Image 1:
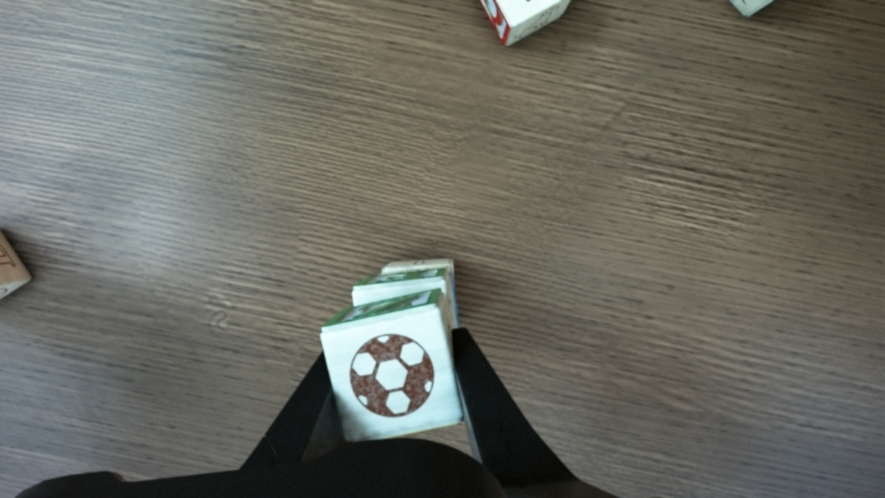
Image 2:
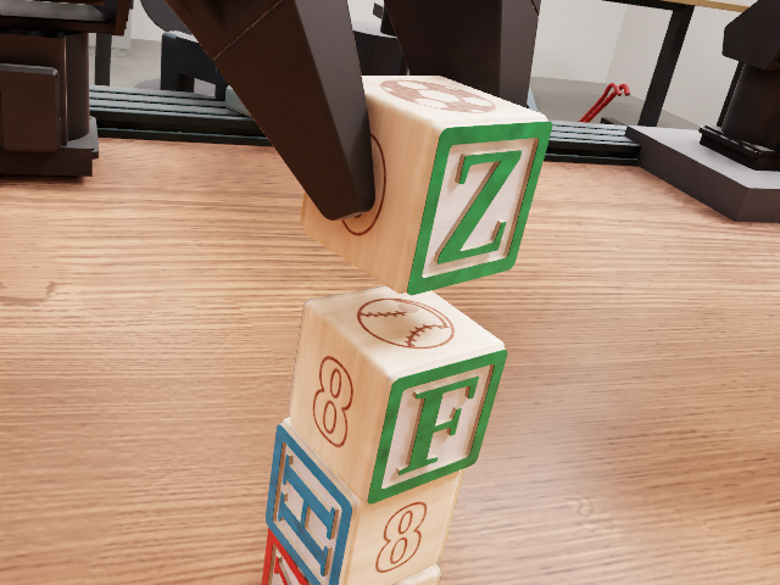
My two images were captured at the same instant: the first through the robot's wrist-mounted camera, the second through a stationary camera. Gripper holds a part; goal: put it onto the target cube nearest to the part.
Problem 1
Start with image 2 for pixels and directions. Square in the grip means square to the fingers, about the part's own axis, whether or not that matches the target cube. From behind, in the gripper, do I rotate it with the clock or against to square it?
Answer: with
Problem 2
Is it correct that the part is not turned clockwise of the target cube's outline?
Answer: Yes
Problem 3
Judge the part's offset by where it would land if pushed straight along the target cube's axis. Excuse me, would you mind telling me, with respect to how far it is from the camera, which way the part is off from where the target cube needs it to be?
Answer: Too far from the camera
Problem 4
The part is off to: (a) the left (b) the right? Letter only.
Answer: a
